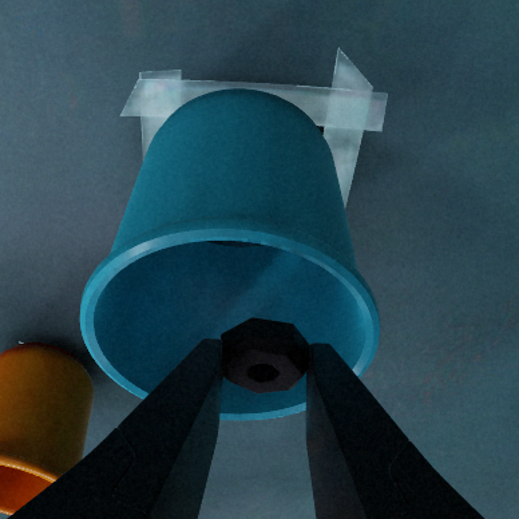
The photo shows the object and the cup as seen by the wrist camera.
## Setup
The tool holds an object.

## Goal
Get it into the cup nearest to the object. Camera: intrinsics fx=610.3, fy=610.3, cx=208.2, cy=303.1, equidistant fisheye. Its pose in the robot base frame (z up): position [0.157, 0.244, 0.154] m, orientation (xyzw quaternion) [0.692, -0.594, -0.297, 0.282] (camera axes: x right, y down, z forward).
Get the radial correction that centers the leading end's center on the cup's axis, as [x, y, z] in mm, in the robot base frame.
[-12.3, 6.3, 0.0]

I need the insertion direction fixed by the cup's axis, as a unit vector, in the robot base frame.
[0.00, 0.00, -1.00]

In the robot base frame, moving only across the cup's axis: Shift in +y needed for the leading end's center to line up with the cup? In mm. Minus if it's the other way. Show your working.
Move right ≈ -7.9 mm, along [0.13, -0.99, 0.00]
Move away from the camera ≈ 11.3 mm, along [-0.99, -0.13, 0.00]
y: -7.9 × -0.99 + 11.3 × -0.13 = 6.4 mm
Final answer: 6.4

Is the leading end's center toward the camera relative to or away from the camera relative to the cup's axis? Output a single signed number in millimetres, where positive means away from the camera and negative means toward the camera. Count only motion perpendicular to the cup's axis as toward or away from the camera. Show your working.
Leading end at (265, 345), cup at (228, 345)
Gap along the axis ≈ 8.4 mm
Pushed straight in, it lands at (266, 314)
Its miss has a component of 33.0 px toward the camera
Scale that way ≈ 2.91 px/mm
Offset = 33.0 / 2.91 = 11.3 mm
Final answer: -11.3

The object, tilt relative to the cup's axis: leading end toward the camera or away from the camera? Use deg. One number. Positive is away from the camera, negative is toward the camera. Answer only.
0

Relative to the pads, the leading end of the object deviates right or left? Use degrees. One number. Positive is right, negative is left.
2

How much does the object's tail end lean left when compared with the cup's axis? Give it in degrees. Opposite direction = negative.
2

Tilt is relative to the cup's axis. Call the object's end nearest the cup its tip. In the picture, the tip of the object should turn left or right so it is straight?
left

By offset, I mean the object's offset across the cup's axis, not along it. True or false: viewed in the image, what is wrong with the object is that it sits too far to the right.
True

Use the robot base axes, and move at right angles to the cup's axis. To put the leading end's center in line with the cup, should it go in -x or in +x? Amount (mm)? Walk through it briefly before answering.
Move right ≈ -7.9 mm, along [0.13, -0.99, 0.00]
Move away from the camera ≈ 11.3 mm, along [-0.99, -0.13, 0.00]
x: -7.9 × 0.13 + 11.3 × -0.99 = -12.2 mm
Final answer: 12.2 mm -x

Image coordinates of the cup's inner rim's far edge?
(227, 417)

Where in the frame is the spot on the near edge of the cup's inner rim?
(229, 241)

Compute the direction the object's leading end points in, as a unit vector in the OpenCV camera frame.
[0.12, -0.75, 0.66]
